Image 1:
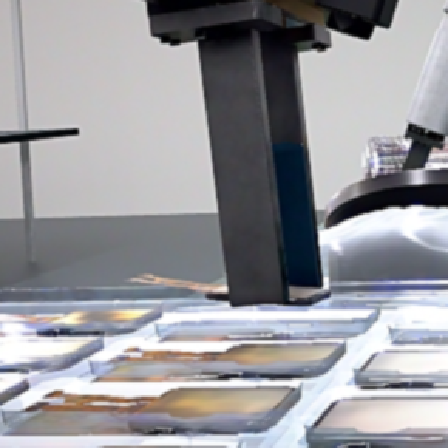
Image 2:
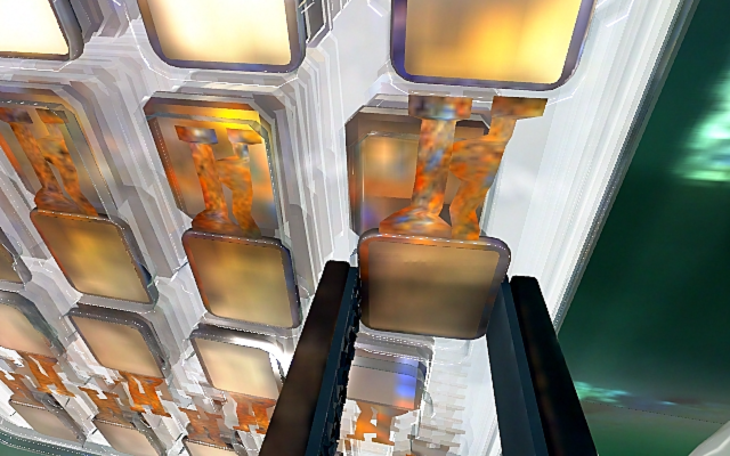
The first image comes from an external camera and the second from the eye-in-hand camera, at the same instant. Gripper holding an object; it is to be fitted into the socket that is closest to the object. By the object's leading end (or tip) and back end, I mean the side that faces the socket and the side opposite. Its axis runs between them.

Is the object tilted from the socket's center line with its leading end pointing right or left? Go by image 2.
left
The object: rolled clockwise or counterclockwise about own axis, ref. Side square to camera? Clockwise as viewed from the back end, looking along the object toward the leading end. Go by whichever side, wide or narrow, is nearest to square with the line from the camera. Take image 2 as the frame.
clockwise
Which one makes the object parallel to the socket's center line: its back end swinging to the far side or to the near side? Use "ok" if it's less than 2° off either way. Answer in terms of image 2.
near side
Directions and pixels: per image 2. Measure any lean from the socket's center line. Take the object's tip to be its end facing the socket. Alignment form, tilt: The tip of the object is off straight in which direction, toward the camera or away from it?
The tip is off straight by 5° toward the camera.
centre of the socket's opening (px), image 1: (268, 313)
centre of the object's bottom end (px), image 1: (269, 297)
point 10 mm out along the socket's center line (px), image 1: (266, 285)
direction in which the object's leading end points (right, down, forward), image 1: [-0.04, 1.00, 0.00]
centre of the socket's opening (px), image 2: (414, 270)
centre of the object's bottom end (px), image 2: (427, 285)
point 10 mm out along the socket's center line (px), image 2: (410, 299)
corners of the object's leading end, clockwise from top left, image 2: (357, 224), (515, 237), (483, 335), (360, 322)
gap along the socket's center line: 5.0 mm
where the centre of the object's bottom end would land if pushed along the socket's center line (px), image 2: (429, 271)
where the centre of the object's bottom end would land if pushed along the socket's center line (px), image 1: (270, 311)
